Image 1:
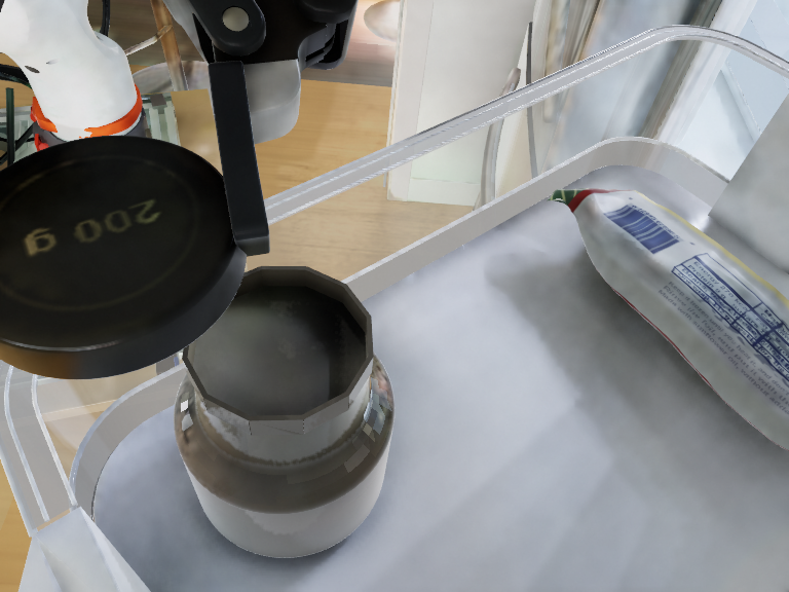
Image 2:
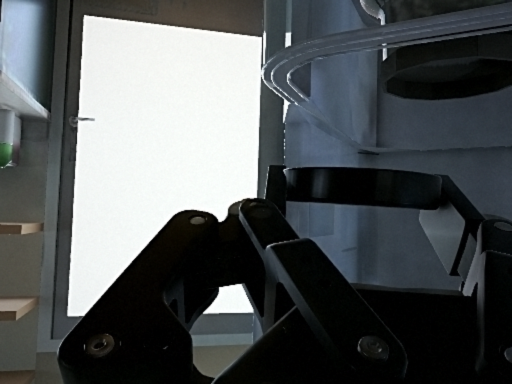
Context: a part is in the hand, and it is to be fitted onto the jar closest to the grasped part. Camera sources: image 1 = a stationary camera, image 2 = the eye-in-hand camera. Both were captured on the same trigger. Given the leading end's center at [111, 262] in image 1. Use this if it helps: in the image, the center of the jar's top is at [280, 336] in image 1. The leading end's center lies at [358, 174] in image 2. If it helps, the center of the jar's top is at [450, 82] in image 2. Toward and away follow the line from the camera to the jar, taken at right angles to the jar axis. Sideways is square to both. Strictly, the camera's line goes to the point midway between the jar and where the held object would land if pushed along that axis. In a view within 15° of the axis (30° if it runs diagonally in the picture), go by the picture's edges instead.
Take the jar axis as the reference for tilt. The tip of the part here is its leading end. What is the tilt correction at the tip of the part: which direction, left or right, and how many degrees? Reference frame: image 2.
Left, 1.8°
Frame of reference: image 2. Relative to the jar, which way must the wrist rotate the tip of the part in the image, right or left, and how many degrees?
Left, 1.8 degrees
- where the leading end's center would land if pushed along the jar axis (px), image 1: [148, 353]
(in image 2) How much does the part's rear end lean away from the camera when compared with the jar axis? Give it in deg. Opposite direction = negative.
1.1
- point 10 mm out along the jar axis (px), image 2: [449, 108]
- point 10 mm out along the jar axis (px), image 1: [277, 314]
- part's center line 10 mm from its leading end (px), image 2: [356, 200]
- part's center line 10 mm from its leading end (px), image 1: [97, 232]
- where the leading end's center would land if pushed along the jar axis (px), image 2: [360, 79]
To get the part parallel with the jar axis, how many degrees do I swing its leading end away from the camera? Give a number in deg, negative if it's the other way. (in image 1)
-1.4
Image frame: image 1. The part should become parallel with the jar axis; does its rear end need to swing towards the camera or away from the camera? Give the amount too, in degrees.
away, 1.4°
